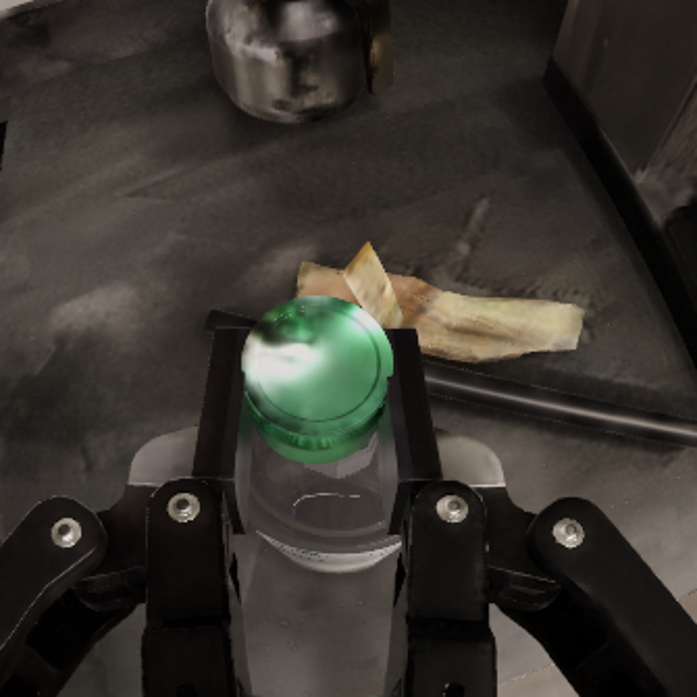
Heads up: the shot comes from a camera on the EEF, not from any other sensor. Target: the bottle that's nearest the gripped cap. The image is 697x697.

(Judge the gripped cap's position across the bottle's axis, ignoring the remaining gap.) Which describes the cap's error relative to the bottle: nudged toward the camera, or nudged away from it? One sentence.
It's nudged toward the camera.
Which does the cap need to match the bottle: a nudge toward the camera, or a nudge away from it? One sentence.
It needs a nudge away from the camera.
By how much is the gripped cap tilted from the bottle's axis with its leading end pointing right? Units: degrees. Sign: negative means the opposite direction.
-1
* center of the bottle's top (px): [336, 419]
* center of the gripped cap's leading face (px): [315, 397]
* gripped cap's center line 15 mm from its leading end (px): [315, 371]
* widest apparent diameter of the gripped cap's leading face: 137 px
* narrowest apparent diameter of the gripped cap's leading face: 128 px
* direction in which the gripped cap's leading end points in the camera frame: [-0.03, 0.53, 0.85]
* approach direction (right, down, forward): [0.00, 0.52, 0.85]
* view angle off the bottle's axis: 18°
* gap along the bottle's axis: 24.8 mm
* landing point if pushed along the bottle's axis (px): [318, 429]
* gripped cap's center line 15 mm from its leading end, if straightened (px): [313, 371]
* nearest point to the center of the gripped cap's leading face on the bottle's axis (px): [337, 384]
